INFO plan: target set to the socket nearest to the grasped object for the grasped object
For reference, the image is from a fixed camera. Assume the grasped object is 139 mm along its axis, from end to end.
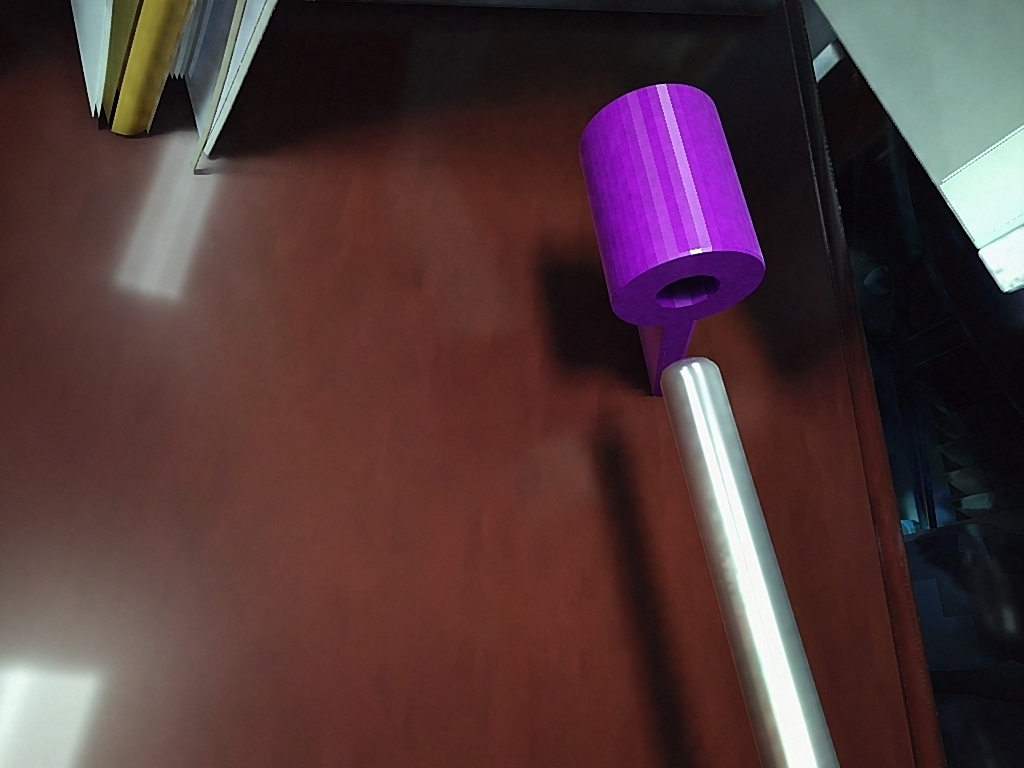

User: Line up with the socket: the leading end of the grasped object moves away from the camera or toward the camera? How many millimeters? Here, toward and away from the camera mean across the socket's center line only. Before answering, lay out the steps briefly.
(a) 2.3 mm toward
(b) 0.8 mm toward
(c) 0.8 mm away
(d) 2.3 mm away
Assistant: Leading end at (685, 363), socket at (687, 292)
Gap along the axis ≈ 11.7 mm
Pushed straight in, it lands at (670, 302)
Its miss has a component of 5.7 px away from the camera
Scale that way ≈ 2.44 px/mm
Offset = 5.7 / 2.44 = 2.3 mm
Answer: a
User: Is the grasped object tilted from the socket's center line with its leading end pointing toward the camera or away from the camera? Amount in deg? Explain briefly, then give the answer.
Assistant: If it were straight, the grasped object would be seen about 70° from end-on
It's seen about 69° from end-on
Its tail end leans 70 - 69 = 1° toward the camera, so its leading end points away from the camera
Answer: Away, 1 deg
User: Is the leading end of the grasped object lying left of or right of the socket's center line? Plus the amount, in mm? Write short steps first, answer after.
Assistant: Leading end at (685, 363), socket at (687, 292)
Gap along the axis ≈ 11.7 mm
Pushed straight in, it lands at (670, 302)
Its miss has a component of 19.6 px left
Scale that way ≈ 5.96 px/mm
Offset = 19.6 / 5.96 = 3.3 mm
Answer: Left, 3.3 mm
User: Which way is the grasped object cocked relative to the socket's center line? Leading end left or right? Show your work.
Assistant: Leading end at (685, 363)
50 mm back along its center line: (775, 680)
If it were straight, that would be at (764, 681)
The difference has a component of 10.9 px right
At about 7.3 px/mm, that's 10.9 / 7.3 = 1.5 mm
Its tail end leans asin(1.5 / 50) = 2° that way, so its leading end points left
Answer: Left
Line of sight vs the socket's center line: 65 deg
